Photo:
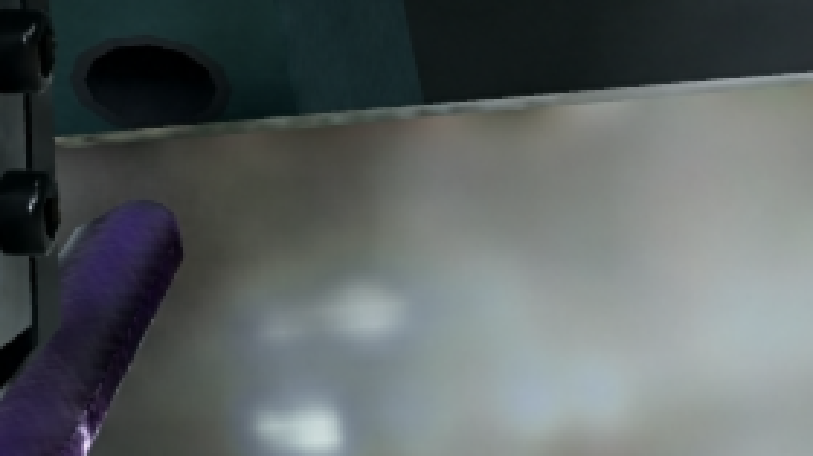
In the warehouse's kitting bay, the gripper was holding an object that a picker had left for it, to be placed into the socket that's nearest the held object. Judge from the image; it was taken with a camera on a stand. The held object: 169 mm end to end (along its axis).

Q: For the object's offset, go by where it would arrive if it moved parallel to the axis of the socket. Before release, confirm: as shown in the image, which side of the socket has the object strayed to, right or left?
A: Right

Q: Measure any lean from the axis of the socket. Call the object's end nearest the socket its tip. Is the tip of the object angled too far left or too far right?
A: Too far right

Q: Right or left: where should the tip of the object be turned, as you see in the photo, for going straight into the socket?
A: left
